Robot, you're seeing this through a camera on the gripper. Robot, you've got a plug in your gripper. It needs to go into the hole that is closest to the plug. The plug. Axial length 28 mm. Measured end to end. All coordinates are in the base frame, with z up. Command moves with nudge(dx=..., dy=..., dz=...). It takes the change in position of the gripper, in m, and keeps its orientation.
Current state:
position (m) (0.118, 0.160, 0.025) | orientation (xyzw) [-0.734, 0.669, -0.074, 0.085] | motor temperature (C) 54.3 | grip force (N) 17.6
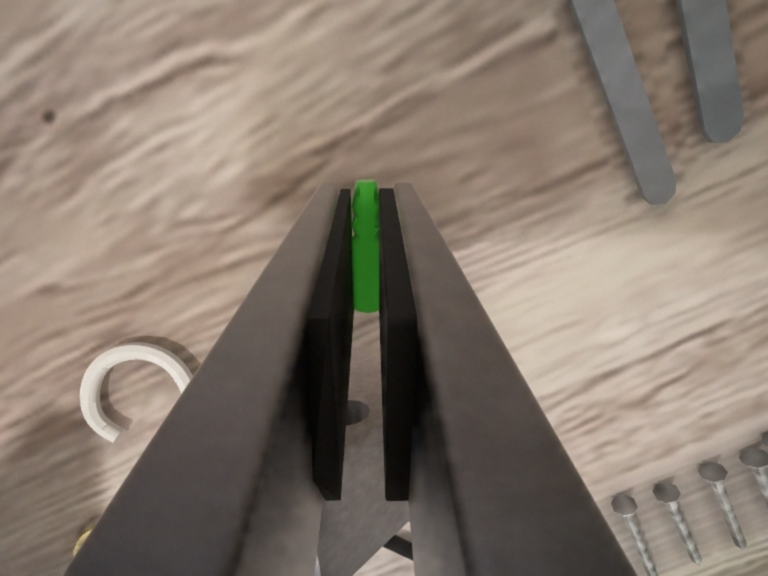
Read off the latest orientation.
[-0.734, 0.669, -0.074, 0.085]
